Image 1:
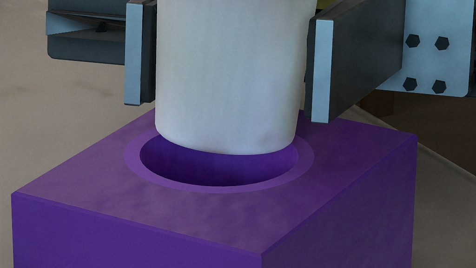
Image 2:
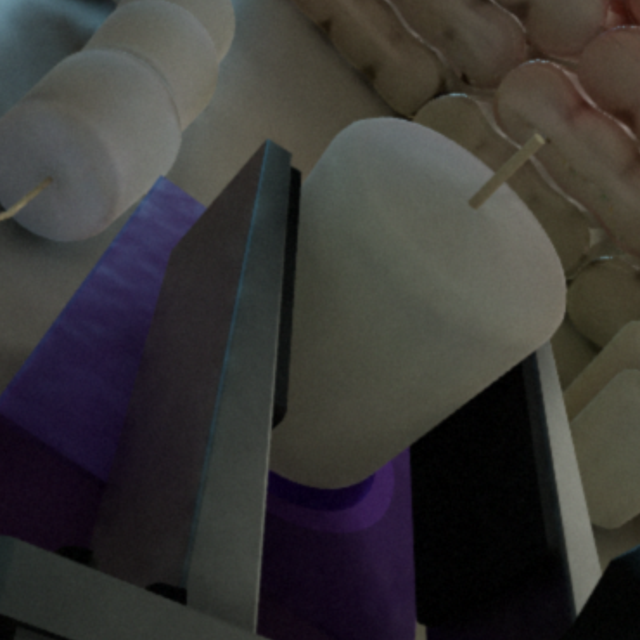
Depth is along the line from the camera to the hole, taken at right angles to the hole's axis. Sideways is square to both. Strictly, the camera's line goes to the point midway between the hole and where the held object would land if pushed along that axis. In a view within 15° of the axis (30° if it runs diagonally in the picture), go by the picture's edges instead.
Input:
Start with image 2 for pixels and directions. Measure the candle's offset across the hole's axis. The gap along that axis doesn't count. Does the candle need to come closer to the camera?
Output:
No.
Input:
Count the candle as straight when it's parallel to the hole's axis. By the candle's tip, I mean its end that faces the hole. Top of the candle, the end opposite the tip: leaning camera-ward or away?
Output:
Camera-ward
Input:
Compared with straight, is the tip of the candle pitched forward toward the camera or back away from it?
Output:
The tip is pitched back away from the camera.
